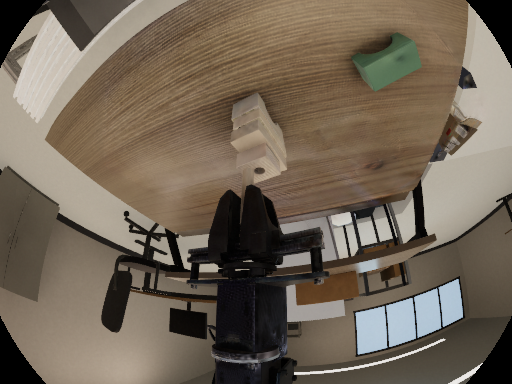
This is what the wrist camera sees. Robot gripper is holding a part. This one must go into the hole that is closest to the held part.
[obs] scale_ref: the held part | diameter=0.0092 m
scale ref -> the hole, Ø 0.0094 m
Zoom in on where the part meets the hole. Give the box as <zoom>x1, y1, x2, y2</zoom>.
<zoom>190, 120, 290, 220</zoom>
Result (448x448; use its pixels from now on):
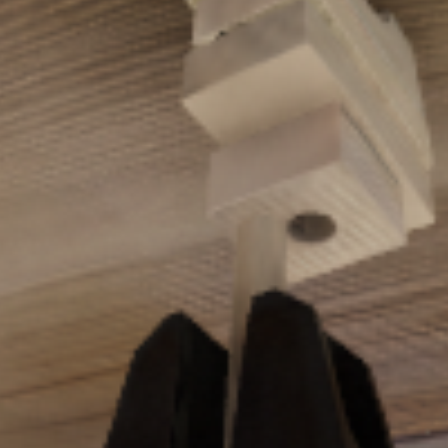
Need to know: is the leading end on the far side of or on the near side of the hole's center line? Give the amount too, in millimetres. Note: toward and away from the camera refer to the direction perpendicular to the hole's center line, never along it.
near side, 8 mm
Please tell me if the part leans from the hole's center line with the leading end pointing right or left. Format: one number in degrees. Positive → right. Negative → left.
1.4
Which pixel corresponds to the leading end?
[261, 229]
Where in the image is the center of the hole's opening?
[311, 229]
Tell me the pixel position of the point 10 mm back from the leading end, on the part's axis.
[259, 273]
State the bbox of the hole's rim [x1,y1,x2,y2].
[287, 213, 336, 244]
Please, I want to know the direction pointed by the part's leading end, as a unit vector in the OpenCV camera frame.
[0.01, -0.84, 0.55]
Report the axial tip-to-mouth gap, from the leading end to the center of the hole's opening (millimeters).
6 mm
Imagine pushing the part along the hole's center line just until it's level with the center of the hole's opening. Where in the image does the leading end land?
[262, 203]
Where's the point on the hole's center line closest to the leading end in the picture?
[312, 255]
